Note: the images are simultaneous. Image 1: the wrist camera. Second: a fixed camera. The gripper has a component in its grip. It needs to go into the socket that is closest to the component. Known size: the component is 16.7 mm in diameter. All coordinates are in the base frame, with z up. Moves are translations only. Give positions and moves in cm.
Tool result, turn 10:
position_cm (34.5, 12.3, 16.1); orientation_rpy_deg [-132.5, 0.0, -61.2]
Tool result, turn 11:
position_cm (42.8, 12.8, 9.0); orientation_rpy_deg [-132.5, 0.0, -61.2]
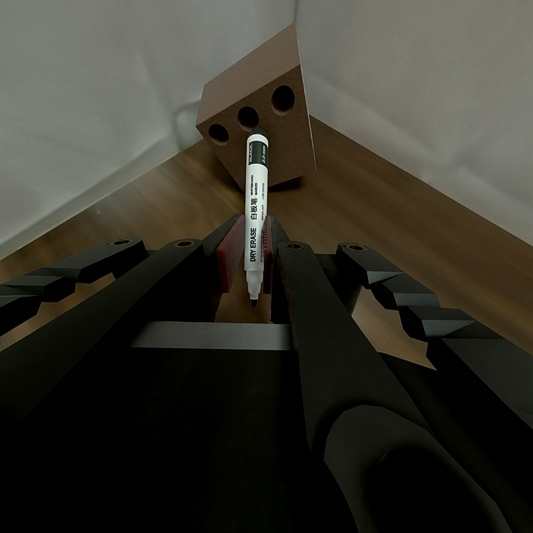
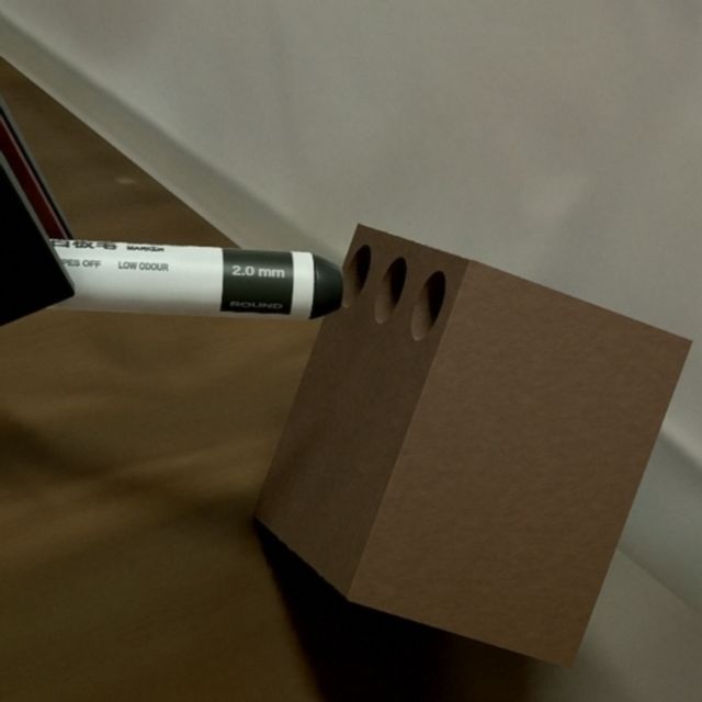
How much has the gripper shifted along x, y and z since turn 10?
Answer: (8.3, 0.5, -7.1)

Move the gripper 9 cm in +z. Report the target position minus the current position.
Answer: (0.0, 0.0, 9.0)
